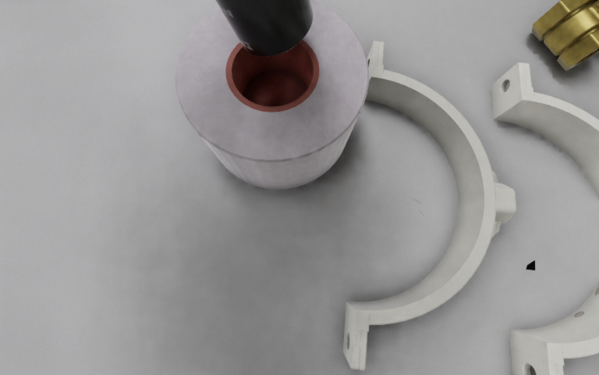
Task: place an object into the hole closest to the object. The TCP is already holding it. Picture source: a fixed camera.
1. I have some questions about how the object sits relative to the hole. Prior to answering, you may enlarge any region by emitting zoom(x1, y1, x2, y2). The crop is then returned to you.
zoom(140, 0, 340, 200)
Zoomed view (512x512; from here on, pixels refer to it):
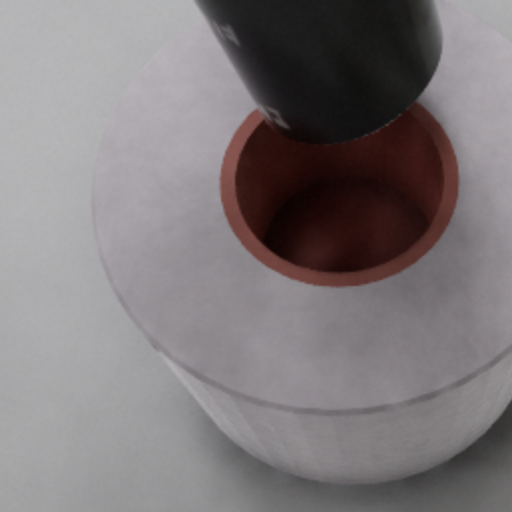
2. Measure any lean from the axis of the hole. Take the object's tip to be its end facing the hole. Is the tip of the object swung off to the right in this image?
Yes.
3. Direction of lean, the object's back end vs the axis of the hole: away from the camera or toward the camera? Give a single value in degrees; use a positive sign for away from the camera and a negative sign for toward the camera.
6
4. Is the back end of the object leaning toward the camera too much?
No
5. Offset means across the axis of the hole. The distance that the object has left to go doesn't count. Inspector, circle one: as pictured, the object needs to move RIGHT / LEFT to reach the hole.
Left
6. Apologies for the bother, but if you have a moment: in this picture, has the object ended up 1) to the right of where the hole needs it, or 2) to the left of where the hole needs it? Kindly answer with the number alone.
1
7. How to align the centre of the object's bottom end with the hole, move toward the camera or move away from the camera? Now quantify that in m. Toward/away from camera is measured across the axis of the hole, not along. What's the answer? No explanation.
0.009 m toward
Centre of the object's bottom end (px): (349, 69)
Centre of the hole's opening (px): (339, 178)
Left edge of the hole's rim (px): (235, 187)
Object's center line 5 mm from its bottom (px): (336, 38)
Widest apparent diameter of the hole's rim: 209 px
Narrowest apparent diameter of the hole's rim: 182 px
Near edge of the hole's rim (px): (349, 272)
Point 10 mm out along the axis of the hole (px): (333, 131)
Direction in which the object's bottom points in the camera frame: [0.27, 0.30, 0.92]
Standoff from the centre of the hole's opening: 0.011 m
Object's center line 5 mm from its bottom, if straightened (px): (346, 39)
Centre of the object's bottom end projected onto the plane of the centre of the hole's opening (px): (354, 125)
